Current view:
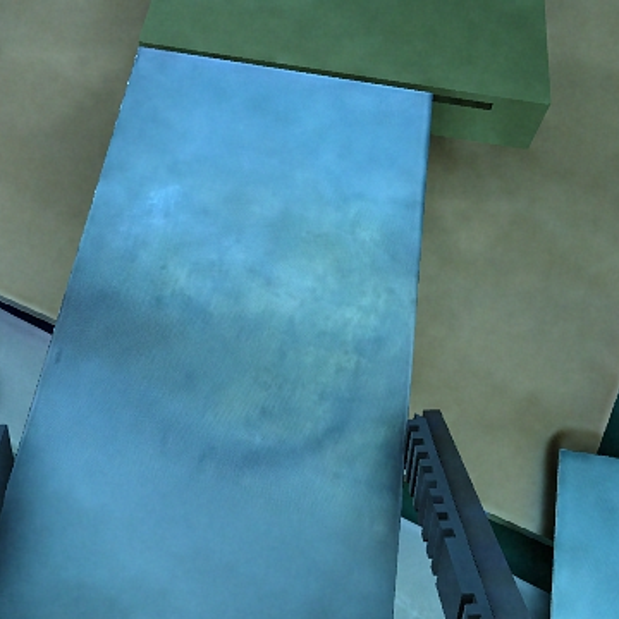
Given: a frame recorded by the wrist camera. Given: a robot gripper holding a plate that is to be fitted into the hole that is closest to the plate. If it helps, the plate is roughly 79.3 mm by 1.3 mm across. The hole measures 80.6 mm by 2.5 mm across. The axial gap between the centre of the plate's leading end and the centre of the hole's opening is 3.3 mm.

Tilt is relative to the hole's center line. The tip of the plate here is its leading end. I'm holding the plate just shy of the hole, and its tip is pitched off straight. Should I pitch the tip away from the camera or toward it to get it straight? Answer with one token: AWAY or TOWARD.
AWAY
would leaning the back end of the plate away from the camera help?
no
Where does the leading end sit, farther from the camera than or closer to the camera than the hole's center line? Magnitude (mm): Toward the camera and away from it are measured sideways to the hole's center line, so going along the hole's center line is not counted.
closer, 4.8 mm
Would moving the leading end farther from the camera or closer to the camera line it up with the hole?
farther
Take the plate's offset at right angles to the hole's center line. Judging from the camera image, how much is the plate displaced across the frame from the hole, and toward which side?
16.6 mm toward the left
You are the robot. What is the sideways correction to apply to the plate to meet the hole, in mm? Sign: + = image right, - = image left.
+16.6 mm
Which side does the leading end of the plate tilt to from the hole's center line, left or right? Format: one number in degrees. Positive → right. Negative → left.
0.6
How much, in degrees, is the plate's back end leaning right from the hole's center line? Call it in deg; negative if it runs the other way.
-0.6
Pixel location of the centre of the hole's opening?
(345, 84)
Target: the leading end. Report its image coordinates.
(285, 70)
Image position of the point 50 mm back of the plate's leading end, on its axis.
(256, 225)
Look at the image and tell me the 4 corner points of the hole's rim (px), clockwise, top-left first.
(199, 58), (493, 103), (490, 110), (199, 65)
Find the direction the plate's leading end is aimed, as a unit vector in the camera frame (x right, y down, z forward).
[0.16, -0.87, 0.46]
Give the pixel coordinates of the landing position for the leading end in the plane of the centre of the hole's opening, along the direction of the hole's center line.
(286, 62)
